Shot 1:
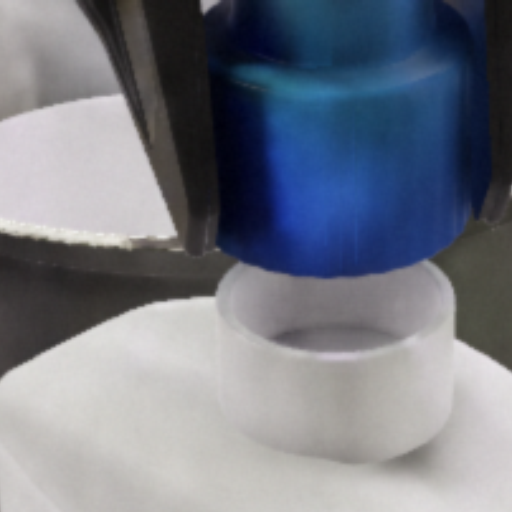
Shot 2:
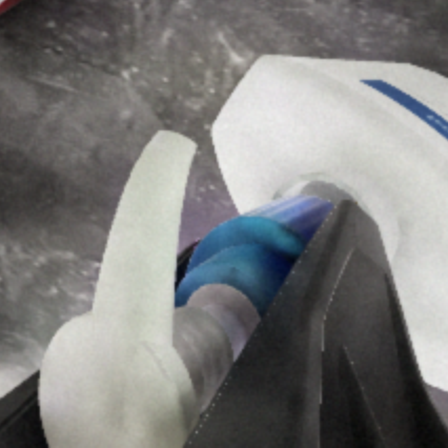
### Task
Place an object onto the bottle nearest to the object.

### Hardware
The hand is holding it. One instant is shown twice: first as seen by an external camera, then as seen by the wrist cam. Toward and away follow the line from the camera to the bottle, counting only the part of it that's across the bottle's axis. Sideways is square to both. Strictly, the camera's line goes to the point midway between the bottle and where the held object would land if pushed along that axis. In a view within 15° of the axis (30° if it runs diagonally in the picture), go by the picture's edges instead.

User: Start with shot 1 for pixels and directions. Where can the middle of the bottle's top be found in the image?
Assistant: [335, 294]
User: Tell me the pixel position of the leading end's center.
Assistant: [332, 213]
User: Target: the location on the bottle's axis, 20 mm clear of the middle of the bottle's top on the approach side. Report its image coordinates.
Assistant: [334, 130]
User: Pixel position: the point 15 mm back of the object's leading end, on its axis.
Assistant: [331, 87]
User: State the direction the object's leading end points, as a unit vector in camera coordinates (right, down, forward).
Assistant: [-0.02, 0.80, 0.60]
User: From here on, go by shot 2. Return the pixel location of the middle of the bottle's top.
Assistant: [318, 237]
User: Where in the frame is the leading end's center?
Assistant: [307, 271]
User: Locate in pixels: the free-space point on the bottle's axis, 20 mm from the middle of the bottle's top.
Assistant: [273, 261]
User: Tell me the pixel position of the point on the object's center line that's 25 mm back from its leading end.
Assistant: [244, 314]
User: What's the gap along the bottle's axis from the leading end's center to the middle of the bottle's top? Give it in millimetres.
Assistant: 7 mm
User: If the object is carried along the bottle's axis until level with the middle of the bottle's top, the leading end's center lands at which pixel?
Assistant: [321, 262]
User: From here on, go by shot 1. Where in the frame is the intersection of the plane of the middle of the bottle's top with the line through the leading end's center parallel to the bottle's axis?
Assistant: [333, 272]
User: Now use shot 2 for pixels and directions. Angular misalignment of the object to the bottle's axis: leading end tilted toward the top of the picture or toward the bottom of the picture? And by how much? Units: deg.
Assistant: 1° up
